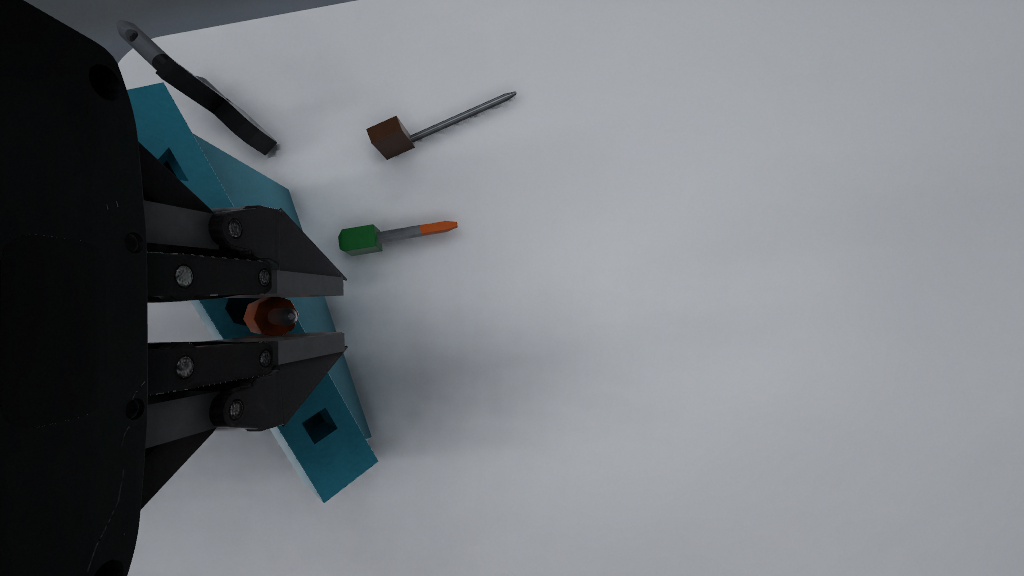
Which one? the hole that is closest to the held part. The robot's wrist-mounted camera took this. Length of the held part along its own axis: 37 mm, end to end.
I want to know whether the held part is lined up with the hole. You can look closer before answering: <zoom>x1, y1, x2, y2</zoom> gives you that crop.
<zoom>200, 240, 330, 370</zoom>
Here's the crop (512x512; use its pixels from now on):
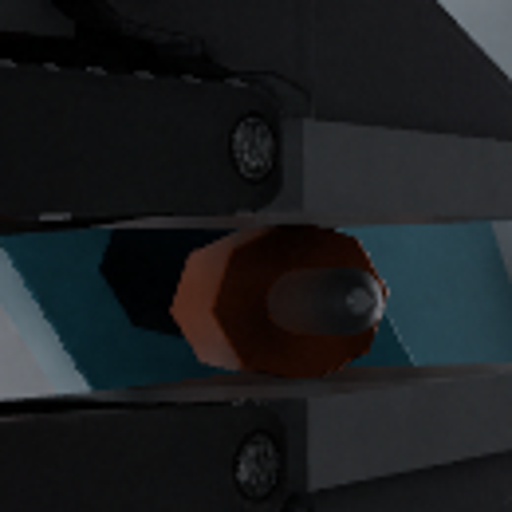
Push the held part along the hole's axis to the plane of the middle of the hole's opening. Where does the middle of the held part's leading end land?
[218, 301]
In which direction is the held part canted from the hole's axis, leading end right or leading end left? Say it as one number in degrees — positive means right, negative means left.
0
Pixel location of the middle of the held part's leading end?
[254, 301]
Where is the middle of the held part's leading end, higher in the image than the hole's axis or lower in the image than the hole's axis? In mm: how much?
Lower, 3.8 mm
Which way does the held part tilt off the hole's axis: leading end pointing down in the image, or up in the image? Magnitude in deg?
0 degrees
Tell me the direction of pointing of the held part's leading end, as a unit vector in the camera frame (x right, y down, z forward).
[-0.61, 0.05, 0.79]
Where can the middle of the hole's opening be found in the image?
[194, 260]
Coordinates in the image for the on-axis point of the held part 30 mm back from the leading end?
[339, 301]
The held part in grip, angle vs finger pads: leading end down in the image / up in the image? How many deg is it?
0 degrees
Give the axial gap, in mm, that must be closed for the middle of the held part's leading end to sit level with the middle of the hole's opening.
Can't tell exactly when looking along the axis: about 0 to 21 mm. A look from the side would help.
